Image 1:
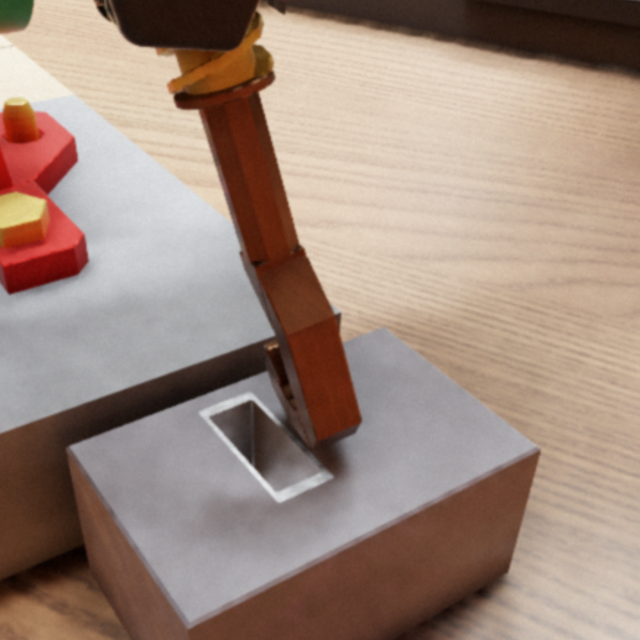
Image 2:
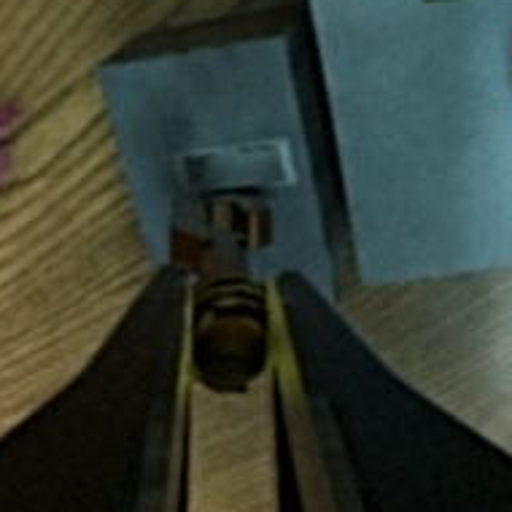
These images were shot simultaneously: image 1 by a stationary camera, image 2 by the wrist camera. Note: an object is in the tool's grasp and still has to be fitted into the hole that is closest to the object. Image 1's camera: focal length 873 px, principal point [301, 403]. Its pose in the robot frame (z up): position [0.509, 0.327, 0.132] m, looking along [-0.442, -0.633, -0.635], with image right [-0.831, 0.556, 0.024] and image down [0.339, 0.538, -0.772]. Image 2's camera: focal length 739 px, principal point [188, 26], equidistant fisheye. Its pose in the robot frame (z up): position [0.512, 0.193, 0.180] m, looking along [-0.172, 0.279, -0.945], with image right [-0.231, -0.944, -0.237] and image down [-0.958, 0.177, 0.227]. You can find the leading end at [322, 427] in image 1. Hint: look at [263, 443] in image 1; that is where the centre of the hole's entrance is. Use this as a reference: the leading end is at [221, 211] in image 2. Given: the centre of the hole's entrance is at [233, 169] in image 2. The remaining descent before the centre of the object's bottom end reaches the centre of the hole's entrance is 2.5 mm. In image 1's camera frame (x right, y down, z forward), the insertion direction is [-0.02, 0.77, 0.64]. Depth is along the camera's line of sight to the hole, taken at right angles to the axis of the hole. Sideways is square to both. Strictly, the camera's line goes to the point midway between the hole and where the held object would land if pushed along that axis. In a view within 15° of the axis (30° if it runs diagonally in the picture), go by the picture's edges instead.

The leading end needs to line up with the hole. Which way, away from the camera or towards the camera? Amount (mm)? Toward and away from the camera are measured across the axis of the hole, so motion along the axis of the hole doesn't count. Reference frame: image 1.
towards, 1.4 mm

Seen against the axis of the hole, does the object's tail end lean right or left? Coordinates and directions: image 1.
left

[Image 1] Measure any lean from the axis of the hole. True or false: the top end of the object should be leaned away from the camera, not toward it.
False

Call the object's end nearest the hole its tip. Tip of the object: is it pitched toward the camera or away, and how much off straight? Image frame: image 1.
Toward, 7°

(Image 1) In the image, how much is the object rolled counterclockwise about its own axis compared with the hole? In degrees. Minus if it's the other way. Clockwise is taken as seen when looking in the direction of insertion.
-11

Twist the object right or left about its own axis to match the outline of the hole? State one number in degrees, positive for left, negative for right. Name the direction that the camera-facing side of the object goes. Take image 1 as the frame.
-11

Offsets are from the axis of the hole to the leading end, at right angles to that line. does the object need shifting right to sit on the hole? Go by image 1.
no
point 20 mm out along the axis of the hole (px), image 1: [262, 346]
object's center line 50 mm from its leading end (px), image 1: [238, 137]
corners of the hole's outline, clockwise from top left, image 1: [208, 416], [252, 399], [322, 471], [276, 492]
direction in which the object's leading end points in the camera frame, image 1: [0.24, 0.82, 0.52]
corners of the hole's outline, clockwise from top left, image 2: [182, 156], [278, 143], [286, 180], [191, 192]
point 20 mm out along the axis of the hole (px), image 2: [215, 209]
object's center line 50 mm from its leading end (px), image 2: [226, 296]
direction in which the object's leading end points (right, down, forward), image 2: [0.03, -0.03, 1.00]
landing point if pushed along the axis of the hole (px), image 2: [223, 206]
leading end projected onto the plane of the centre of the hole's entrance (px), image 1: [321, 439]

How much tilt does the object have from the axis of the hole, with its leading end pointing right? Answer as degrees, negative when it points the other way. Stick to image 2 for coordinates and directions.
-7

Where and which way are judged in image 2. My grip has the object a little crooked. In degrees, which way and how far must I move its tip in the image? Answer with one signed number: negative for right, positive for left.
-7°

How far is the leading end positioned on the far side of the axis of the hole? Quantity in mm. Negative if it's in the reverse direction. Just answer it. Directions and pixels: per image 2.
9.8

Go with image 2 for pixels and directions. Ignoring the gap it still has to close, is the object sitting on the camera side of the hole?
No
